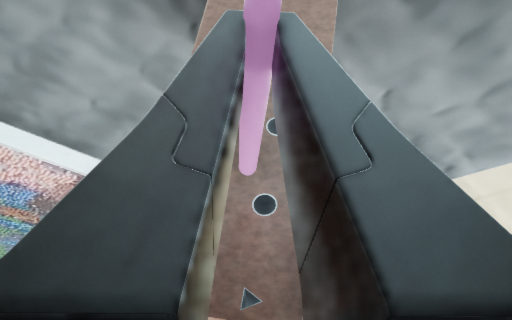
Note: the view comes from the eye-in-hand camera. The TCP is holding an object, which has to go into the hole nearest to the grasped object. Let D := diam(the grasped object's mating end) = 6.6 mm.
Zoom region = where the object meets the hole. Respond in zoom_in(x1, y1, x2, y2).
zoom_in(180, 90, 310, 220)
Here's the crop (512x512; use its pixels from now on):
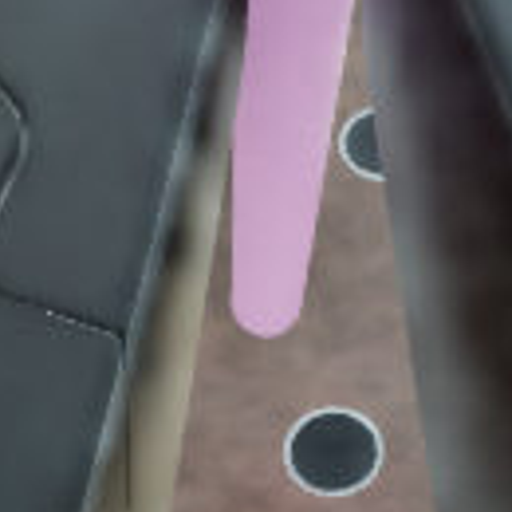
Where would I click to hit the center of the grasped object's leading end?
(265, 309)
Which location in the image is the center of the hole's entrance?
(333, 451)
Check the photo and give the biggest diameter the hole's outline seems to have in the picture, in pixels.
89
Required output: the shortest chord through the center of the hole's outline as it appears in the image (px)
78
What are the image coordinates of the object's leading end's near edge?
(268, 340)
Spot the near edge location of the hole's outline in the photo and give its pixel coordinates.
(337, 491)
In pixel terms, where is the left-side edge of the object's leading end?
(230, 311)
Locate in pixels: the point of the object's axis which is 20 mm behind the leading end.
(278, 170)
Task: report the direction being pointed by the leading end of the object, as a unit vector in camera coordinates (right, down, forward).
[-0.06, 0.49, 0.87]
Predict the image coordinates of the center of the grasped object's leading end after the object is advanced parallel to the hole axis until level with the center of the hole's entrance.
(274, 388)
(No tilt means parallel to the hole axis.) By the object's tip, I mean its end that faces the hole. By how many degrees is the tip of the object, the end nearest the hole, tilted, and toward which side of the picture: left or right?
6° to the left
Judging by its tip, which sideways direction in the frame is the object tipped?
Left
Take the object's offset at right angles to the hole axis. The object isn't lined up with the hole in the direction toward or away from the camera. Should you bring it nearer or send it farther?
Nearer
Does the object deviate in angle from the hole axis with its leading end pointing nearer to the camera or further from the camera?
Further
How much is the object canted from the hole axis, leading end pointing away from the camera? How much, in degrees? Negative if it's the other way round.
2
